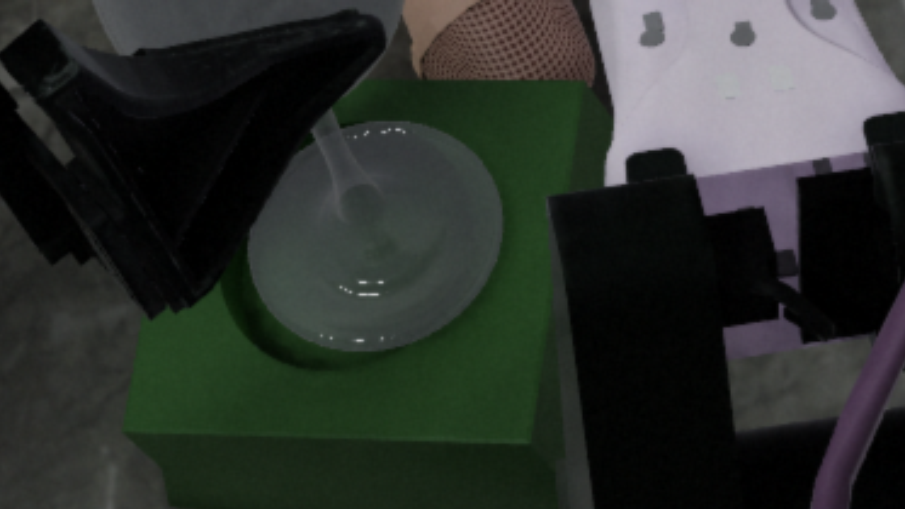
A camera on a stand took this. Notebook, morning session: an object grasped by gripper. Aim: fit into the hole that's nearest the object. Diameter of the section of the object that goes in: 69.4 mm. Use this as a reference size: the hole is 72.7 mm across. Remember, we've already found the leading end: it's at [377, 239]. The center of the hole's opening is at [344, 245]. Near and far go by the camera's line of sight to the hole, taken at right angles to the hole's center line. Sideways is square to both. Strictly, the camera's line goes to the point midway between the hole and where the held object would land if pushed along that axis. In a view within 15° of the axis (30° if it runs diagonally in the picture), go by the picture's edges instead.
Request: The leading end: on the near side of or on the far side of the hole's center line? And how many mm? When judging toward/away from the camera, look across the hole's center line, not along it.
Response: Near side, 10.1 mm
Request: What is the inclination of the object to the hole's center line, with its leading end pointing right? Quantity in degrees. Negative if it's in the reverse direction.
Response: -9
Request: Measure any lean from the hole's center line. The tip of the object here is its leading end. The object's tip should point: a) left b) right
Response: b
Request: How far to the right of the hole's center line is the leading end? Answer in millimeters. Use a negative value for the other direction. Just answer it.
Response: +7.5
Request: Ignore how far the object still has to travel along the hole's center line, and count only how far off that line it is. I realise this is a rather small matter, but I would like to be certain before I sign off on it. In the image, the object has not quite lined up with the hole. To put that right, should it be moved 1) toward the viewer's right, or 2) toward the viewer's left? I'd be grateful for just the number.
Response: 2
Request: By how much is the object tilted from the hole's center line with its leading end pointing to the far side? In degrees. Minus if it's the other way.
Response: -1
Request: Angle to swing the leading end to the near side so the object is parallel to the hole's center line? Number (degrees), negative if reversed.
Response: -1
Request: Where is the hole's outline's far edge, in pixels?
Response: [268, 158]
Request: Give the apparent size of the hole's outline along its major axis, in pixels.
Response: 270 px
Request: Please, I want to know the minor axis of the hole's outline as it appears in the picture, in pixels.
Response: 232 px
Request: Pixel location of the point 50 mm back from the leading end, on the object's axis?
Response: [334, 146]
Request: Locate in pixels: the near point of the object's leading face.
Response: [452, 323]
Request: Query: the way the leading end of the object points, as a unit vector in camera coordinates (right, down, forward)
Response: [0.17, 0.45, 0.88]
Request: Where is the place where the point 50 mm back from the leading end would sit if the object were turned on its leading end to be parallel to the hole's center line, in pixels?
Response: [313, 166]
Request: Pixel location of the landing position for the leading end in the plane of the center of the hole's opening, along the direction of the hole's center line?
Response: [387, 251]
